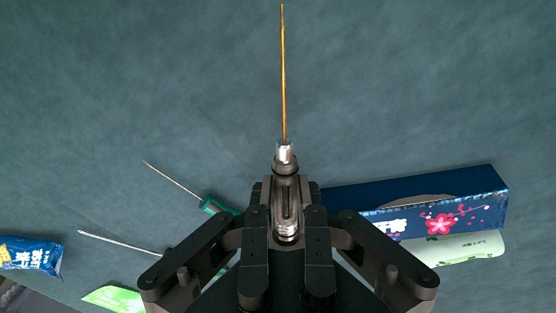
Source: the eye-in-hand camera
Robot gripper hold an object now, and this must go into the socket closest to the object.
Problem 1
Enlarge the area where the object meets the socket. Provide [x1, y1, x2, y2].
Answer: [250, 150, 360, 260]
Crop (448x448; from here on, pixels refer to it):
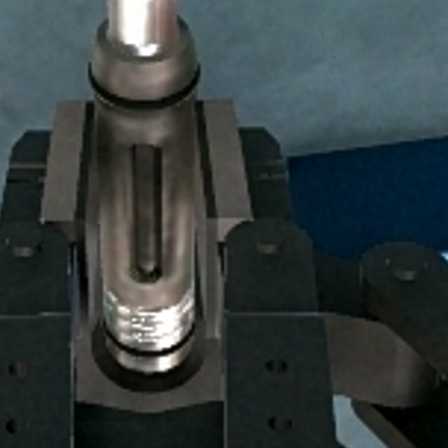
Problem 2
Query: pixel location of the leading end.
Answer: (149, 340)
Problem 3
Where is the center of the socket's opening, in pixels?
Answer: (149, 341)
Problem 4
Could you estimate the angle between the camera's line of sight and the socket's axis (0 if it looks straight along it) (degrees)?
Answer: 35.6
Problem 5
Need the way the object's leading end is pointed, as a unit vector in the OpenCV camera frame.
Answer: [0.03, 0.80, 0.60]
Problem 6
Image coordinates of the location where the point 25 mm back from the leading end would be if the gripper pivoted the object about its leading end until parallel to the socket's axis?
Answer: (147, 260)
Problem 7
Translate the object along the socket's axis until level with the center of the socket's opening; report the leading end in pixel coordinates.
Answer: (149, 344)
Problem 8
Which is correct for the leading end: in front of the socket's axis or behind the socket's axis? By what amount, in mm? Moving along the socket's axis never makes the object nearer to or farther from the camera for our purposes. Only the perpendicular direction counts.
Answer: 0.6 mm in front
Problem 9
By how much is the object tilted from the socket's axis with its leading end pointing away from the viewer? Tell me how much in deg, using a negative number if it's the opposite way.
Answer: -3.1
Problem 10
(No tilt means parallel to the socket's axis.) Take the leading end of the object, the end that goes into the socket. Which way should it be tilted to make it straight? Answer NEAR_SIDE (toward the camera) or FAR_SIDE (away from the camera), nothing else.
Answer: FAR_SIDE
